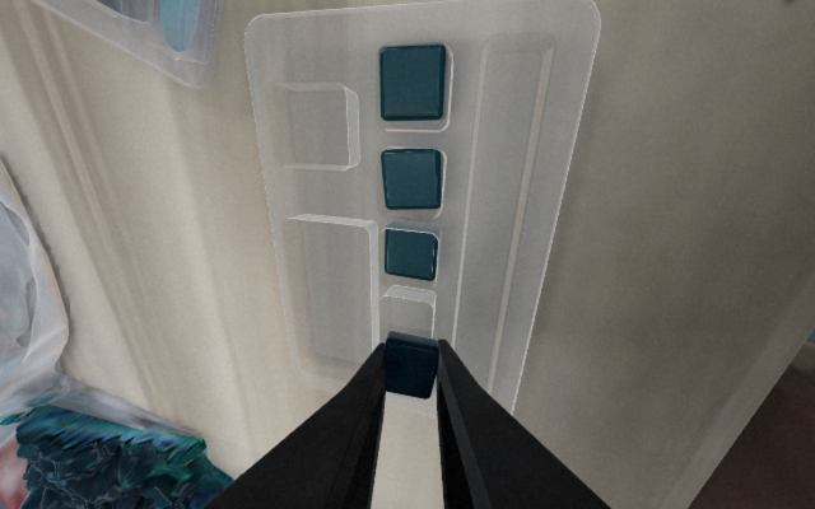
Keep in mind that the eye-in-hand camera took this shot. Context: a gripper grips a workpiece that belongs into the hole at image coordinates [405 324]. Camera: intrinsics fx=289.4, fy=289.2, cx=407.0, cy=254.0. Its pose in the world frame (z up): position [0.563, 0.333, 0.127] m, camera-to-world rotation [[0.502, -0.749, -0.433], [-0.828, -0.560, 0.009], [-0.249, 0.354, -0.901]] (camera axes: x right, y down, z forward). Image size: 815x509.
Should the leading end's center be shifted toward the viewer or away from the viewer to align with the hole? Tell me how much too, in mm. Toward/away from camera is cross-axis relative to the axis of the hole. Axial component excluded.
8 mm toward
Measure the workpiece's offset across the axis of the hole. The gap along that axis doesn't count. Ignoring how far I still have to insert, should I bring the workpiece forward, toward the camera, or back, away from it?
I should bring it forward.
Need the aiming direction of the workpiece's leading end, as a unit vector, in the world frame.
[-0.32, 0.08, -0.94]
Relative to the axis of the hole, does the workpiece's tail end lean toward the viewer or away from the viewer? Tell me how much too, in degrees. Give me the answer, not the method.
17 deg toward
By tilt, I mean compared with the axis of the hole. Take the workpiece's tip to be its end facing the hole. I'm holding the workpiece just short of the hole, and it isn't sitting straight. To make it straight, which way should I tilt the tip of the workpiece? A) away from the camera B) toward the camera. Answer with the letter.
B
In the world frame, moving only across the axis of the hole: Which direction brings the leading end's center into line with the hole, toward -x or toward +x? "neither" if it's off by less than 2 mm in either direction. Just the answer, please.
+x
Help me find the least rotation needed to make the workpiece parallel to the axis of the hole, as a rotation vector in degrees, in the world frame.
[-4, -19, 0]
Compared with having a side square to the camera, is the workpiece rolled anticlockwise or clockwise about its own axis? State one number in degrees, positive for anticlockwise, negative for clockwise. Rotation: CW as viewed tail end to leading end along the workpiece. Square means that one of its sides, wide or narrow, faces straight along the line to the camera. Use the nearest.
-11
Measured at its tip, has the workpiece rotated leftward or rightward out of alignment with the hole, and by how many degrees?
Leftward, 9°
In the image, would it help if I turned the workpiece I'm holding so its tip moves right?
Yes
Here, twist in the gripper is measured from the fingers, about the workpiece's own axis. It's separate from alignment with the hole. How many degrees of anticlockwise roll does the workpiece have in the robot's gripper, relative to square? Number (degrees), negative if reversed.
-10
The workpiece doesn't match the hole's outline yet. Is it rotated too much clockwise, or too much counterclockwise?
It's rotated too much clockwise.
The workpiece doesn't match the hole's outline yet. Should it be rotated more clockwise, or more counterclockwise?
It should be rotated more counterclockwise.
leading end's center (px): (408, 357)
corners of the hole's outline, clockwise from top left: (378, 295), (434, 304), (430, 353), (378, 342)
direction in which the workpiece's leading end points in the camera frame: [0.01, -0.14, 0.99]
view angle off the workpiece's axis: 28 deg
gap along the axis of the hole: 7 mm
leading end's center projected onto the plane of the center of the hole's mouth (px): (413, 345)
